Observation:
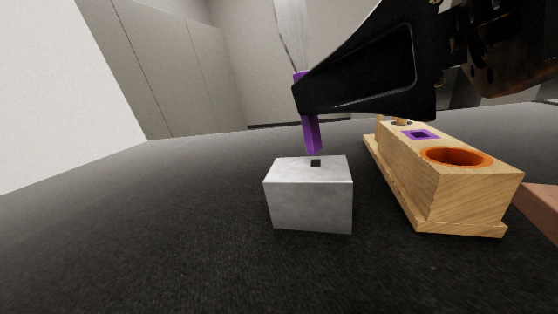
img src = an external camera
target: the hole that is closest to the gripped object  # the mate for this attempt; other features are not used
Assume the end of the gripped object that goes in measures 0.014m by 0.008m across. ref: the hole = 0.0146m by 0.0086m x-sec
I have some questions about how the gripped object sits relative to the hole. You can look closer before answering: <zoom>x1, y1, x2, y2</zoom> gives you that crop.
<zoom>270, 90, 370, 190</zoom>
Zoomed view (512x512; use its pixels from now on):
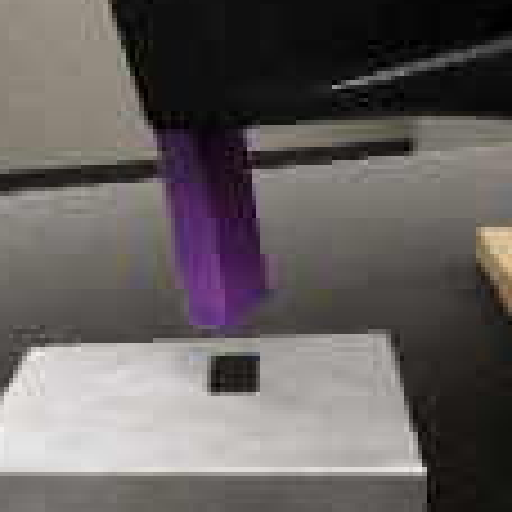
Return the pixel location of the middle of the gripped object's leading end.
(230, 315)
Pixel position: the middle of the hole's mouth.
(233, 373)
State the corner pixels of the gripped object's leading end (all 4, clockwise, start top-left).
(187, 330), (230, 297), (272, 300), (230, 334)
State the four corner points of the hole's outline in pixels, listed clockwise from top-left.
(210, 354), (260, 353), (258, 393), (204, 394)
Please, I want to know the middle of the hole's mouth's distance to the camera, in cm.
14.6 cm
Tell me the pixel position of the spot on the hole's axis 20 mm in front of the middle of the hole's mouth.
(224, 263)
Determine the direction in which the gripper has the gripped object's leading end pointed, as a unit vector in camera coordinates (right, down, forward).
[0.23, 0.90, 0.36]
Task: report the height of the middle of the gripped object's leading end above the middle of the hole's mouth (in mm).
11
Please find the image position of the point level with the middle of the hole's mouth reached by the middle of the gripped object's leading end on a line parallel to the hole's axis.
(235, 372)
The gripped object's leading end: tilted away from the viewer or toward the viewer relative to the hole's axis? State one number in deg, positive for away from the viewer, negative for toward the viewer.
-1.8
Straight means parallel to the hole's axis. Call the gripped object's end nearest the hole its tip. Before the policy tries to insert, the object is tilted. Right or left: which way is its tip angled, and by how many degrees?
Right, 4.5 degrees
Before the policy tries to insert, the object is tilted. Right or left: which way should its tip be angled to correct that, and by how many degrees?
Left, 4.5 degrees
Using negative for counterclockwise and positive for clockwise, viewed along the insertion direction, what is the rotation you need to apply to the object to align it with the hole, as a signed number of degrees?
-27.2°
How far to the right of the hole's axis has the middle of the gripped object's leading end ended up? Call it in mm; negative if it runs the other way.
0
